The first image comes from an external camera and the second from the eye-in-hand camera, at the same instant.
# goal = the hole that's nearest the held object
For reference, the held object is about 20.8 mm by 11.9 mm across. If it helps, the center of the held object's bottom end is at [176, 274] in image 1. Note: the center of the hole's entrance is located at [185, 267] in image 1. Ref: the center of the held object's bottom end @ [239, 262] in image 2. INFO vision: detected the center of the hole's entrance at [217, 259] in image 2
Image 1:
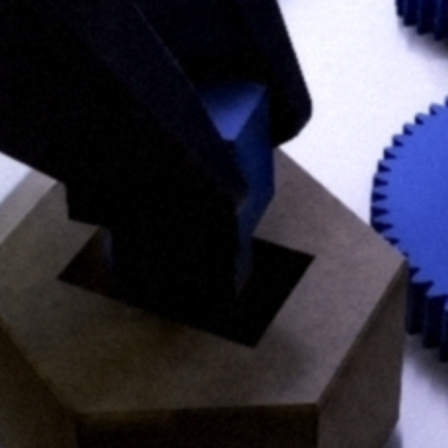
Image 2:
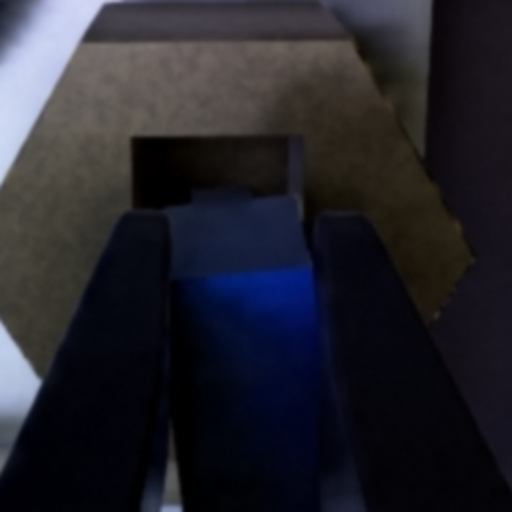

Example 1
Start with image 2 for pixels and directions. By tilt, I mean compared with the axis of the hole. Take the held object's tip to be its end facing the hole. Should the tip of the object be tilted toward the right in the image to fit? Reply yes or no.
no
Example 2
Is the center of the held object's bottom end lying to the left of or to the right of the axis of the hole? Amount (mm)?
Right, 2.2 mm
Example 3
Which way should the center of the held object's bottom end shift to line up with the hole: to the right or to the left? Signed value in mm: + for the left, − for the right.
2.2
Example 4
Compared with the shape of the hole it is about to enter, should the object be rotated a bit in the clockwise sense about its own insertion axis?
Yes
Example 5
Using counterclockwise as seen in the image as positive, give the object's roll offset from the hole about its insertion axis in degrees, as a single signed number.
6
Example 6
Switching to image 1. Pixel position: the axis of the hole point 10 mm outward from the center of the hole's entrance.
[182, 203]
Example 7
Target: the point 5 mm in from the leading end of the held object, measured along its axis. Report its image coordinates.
[174, 241]
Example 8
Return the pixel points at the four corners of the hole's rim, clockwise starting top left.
[125, 195], [316, 256], [253, 348], [55, 279]
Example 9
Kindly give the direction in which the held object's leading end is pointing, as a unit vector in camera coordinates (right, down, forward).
[0.11, 0.82, 0.56]
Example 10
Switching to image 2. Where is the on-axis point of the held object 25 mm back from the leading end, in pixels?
[245, 393]
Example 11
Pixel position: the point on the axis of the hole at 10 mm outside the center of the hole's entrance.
[220, 299]
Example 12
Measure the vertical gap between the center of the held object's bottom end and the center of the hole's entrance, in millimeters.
0.7 mm
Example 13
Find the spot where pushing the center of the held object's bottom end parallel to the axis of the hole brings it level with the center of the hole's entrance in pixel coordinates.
[239, 260]
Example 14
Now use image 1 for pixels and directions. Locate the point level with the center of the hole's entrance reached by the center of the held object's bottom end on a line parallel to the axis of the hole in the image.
[176, 278]
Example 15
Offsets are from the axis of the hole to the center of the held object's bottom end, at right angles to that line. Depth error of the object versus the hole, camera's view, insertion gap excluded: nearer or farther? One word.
nearer
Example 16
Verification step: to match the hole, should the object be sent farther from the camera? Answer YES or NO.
YES
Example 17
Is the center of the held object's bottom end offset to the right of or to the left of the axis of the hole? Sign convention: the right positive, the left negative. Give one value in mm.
-1.1
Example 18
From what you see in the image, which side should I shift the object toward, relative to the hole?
The right
